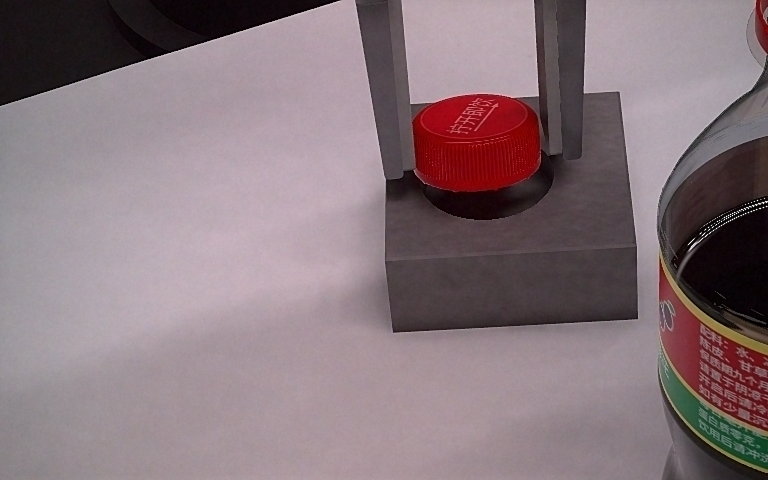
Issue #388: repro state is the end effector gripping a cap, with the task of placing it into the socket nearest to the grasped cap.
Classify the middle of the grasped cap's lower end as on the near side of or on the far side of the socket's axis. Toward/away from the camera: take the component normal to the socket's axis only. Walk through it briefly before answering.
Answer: Bottom at (477, 165), socket at (486, 175)
Gap along the axis ≈ 5.4 mm
Pushed straight in, it lands at (478, 183)
Its miss has a component of 7.2 px to the near side
Scale that way ≈ 2.75 px/mm
Offset = 7.2 / 2.75 = 2.6 mm
So: Near side

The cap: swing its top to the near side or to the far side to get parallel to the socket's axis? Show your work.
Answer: If it were straight, the cap would be seen about 50° from end-on
It's seen about 65° from end-on
Its top leans 65 - 50 = 15° to the far side, so its bottom points to the near side
So: Near side
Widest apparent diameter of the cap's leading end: 128 px
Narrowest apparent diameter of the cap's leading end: 54 px
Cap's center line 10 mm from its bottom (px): (474, 126)
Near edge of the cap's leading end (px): (479, 193)
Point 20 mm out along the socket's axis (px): (482, 109)
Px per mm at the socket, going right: 4.3
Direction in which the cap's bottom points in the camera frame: [0.08, 0.89, 0.45]
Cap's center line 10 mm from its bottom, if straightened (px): (474, 132)
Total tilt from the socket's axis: 15 deg
